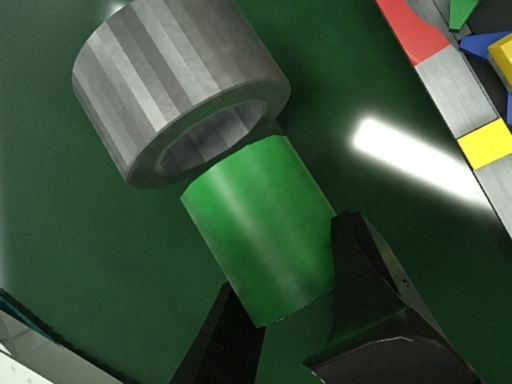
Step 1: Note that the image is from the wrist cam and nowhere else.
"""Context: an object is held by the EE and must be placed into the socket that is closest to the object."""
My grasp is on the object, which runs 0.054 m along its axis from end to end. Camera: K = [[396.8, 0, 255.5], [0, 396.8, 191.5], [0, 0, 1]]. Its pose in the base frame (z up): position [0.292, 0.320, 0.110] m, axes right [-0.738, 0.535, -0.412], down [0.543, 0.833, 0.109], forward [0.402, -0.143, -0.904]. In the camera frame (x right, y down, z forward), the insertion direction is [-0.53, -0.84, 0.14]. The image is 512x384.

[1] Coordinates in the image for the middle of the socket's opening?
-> (212, 139)

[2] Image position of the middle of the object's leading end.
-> (233, 169)

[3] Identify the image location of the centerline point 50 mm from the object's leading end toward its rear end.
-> (303, 282)

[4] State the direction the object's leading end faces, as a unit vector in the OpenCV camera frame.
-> [-0.52, -0.84, 0.13]

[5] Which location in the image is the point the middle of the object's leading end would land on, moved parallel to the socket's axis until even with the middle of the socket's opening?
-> (212, 135)

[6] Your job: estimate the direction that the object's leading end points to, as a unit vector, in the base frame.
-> [-0.02, -1.00, 0.00]

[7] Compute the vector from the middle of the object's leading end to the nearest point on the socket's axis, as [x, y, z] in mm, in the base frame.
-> [2.7, 0.0, -3.8]

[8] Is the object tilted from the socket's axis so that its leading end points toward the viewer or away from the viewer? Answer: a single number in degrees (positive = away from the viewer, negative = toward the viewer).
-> 0

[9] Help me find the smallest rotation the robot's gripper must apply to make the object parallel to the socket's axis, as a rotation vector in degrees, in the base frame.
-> [0, 0, 0]

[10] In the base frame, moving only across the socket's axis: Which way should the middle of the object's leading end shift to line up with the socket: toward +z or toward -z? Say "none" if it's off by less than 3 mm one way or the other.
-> -z

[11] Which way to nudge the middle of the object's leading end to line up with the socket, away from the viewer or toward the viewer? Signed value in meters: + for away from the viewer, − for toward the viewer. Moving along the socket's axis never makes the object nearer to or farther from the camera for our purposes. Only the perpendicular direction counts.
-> 0.005

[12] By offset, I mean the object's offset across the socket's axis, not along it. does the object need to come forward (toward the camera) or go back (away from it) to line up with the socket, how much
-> back, 5 mm

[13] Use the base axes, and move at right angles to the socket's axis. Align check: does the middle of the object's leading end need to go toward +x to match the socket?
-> Yes
